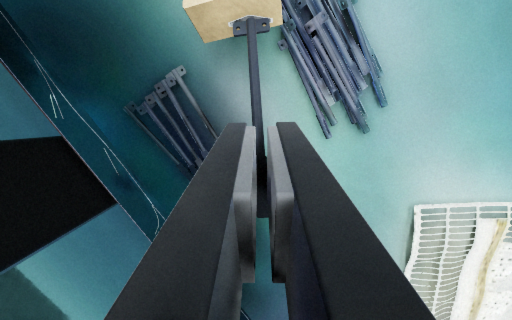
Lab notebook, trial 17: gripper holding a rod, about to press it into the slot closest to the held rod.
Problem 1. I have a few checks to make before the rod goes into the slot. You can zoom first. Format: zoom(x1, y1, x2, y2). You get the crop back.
zoom(150, 0, 320, 170)
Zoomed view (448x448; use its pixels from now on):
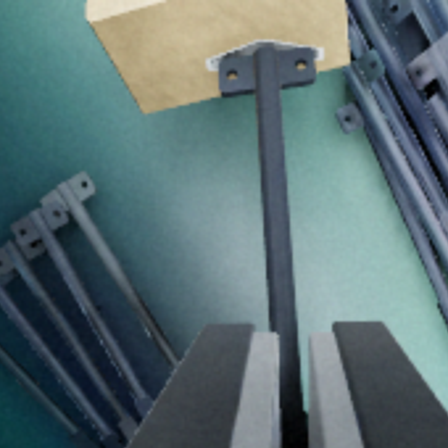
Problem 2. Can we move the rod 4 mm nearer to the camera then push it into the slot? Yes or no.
No. That move goes the wrong way. Shift the rod 4 mm further from the camera. Then guide it straight in.
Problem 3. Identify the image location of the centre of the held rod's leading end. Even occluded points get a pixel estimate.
[265, 53]
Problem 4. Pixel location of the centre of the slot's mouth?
[264, 56]
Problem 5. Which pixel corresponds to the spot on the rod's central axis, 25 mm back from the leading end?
[273, 172]
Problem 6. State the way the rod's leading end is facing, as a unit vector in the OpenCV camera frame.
[-0.06, -0.98, 0.18]
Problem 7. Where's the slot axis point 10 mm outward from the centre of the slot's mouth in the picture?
[266, 99]
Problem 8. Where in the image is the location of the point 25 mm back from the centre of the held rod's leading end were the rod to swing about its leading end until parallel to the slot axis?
[272, 170]
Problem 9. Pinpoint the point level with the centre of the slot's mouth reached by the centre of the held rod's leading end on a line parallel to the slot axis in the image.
[264, 38]
